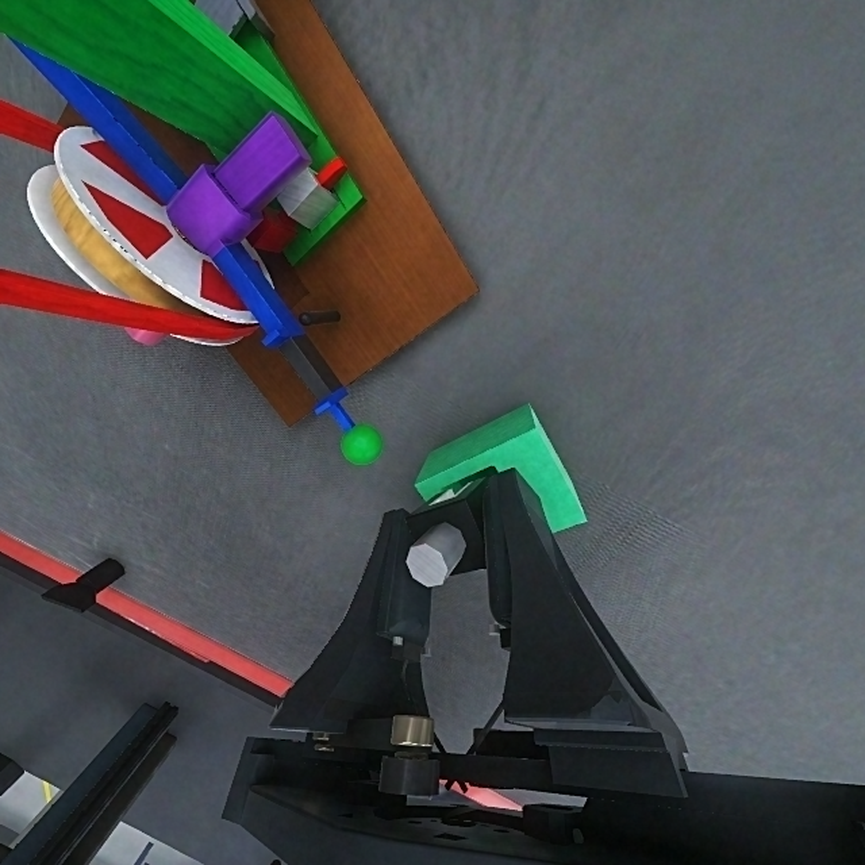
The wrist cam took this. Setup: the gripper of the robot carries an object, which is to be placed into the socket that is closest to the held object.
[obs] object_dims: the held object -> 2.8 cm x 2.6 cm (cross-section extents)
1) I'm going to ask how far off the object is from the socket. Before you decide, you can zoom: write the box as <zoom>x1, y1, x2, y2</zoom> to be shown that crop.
<zoom>370, 380, 600, 610</zoom>
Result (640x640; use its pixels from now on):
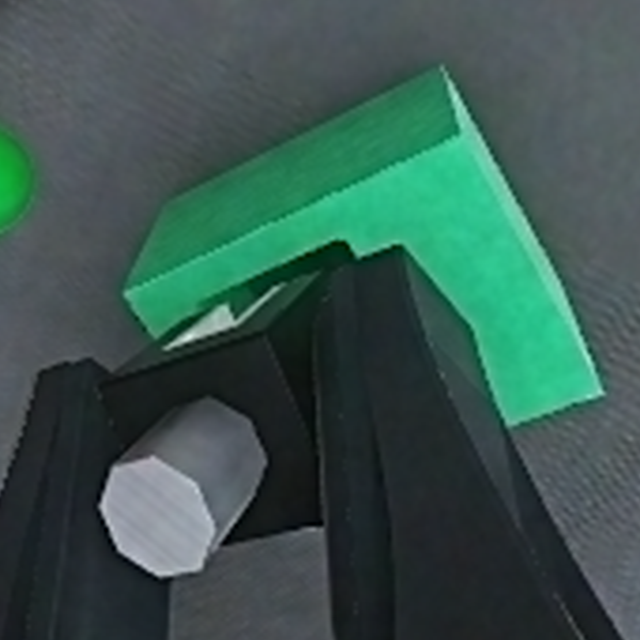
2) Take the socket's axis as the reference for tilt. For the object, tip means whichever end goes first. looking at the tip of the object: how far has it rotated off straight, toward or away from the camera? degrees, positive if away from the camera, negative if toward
+10°
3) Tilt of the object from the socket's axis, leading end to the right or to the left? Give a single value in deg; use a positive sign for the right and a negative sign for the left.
15
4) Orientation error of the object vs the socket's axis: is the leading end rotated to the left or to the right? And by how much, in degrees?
15 degrees right
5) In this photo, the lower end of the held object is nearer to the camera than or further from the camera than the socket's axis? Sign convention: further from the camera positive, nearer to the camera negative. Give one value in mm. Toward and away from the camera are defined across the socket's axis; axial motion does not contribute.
1
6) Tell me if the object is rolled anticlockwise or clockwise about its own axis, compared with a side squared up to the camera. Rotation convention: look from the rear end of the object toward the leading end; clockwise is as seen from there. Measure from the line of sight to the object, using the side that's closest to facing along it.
clockwise
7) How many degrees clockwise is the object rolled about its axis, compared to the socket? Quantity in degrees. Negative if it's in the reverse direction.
2
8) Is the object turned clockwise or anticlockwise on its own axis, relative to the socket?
clockwise
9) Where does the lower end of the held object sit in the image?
[285, 367]
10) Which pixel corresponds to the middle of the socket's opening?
[305, 334]
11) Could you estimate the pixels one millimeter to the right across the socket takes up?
6.0
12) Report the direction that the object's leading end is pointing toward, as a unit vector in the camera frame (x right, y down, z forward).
[0.43, -0.15, 0.89]
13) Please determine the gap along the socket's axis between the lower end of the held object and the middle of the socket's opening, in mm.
9
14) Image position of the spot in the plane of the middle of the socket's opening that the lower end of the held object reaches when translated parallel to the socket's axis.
[290, 335]
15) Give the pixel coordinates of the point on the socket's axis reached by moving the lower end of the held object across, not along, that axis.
[302, 367]
